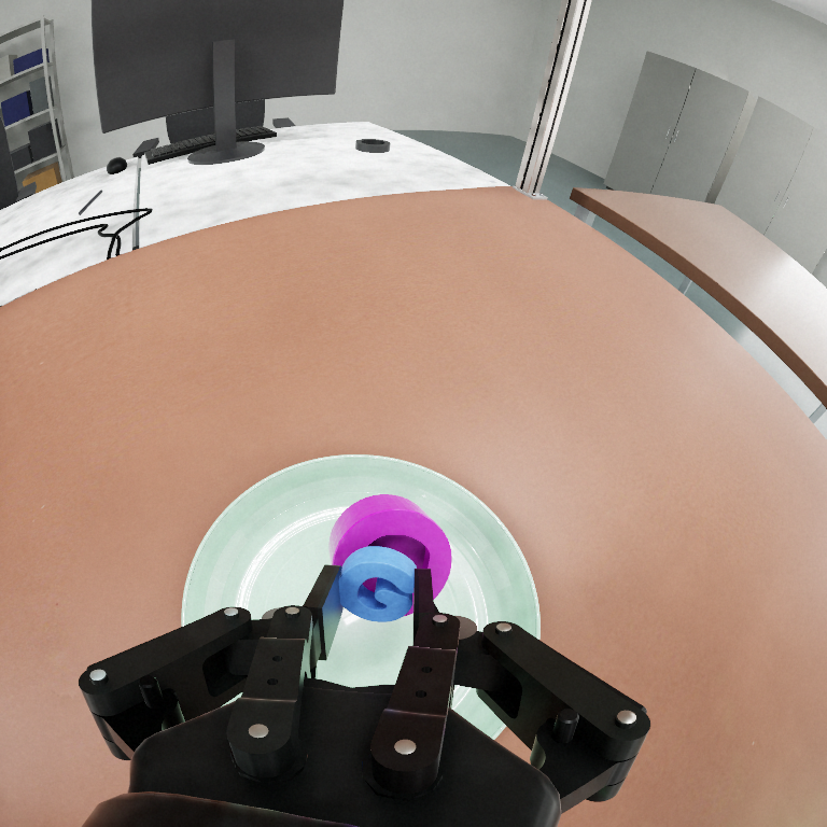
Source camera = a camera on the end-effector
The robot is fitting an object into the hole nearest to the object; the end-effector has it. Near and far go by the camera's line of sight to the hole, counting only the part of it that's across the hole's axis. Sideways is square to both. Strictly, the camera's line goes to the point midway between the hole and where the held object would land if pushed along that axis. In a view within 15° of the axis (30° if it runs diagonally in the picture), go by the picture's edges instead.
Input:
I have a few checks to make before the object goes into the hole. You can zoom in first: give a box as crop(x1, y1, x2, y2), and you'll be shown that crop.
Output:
crop(250, 490, 470, 710)
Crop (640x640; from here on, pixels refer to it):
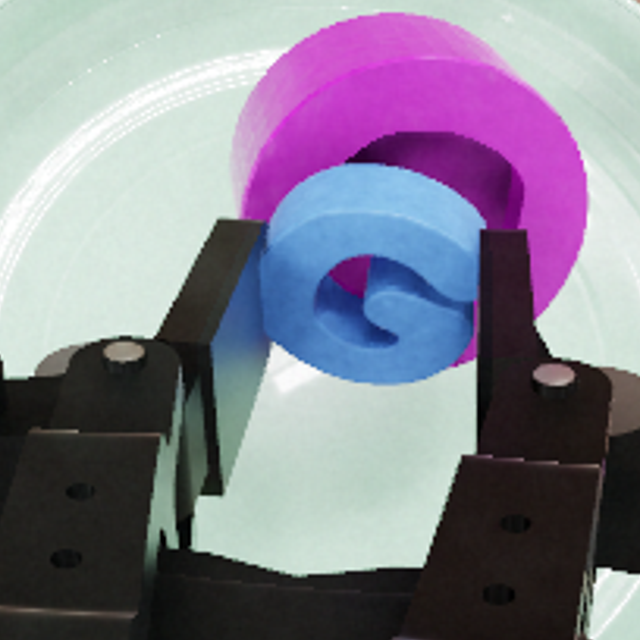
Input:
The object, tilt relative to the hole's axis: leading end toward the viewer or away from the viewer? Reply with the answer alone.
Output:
Toward
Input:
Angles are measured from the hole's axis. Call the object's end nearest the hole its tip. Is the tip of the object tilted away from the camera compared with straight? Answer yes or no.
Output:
no
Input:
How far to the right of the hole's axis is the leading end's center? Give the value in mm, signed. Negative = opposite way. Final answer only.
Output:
-7.5
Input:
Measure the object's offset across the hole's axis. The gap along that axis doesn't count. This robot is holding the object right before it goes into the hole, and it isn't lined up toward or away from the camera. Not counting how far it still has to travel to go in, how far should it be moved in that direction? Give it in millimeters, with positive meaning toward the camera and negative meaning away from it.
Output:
-3.2 mm
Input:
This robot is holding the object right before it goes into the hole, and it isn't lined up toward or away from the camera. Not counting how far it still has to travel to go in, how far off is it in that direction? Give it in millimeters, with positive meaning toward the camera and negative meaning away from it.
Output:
+3.2 mm
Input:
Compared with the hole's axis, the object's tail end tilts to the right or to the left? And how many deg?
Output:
Left, 17.3°
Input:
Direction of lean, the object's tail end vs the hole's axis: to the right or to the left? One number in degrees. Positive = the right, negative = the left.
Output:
-17.3
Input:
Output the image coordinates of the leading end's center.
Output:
[375, 250]
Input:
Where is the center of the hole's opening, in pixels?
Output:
[420, 225]
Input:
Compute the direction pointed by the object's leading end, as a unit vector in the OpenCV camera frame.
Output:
[0.00, -0.22, 0.97]
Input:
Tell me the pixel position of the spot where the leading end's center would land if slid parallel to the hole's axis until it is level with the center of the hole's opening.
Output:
[366, 228]
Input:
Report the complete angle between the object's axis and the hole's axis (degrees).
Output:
17.8°
